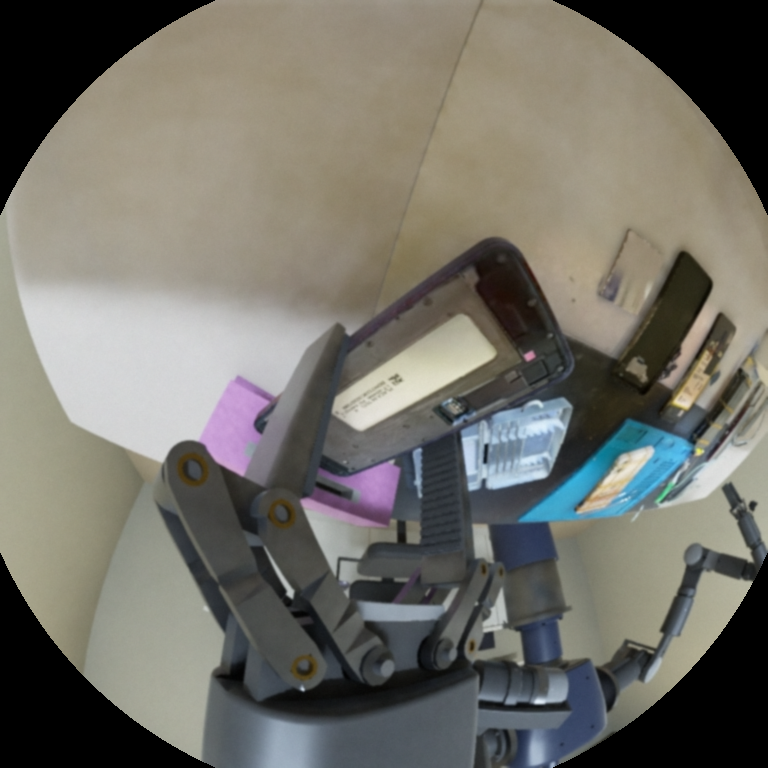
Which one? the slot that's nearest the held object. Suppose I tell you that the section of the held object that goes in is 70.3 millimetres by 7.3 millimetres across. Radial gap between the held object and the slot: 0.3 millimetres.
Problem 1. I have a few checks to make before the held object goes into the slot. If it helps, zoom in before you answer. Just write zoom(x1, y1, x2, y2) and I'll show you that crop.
zoom(200, 200, 630, 630)
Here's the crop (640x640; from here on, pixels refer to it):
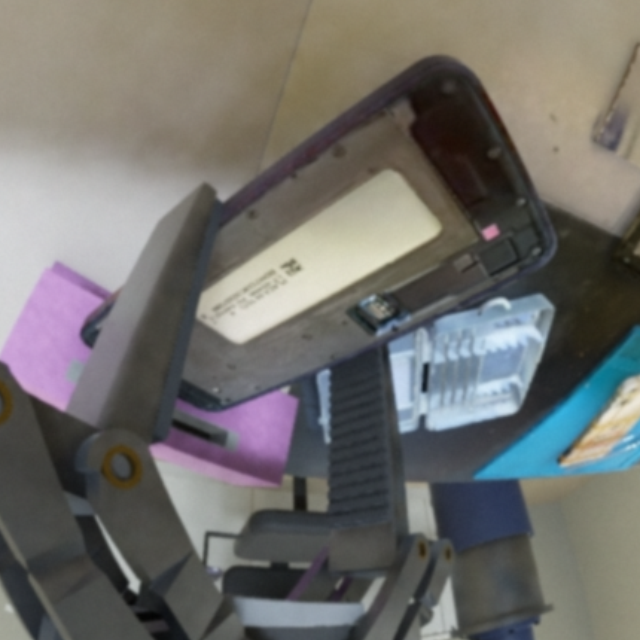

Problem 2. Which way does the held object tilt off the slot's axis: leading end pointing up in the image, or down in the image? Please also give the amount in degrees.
3 degrees down

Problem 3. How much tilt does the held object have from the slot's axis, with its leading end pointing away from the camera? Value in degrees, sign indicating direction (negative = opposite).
-14

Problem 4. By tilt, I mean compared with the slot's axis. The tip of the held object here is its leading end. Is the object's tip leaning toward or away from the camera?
It's leaning toward the camera.

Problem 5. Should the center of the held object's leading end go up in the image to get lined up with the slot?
No

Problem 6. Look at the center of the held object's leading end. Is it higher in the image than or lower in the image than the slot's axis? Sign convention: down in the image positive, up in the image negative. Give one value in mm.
-15

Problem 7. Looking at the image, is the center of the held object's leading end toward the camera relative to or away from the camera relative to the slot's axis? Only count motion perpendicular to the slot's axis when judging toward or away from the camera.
Toward

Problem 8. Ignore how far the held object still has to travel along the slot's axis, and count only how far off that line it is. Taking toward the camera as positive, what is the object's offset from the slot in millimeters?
2 mm

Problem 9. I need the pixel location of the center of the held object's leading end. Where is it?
[147, 374]

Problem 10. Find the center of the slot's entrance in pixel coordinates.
[158, 410]

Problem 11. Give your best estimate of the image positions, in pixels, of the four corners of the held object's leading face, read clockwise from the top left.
[86, 328], [206, 398], [204, 413], [80, 344]

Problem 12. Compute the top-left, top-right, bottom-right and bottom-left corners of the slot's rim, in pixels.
[85, 366], [229, 431], [224, 447], [78, 383]

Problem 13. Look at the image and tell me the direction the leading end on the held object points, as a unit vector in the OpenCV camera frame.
[-0.74, 0.45, 0.51]

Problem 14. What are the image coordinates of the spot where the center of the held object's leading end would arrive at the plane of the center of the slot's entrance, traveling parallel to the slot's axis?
[141, 377]

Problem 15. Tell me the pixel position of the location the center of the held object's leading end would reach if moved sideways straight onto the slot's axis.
[165, 408]
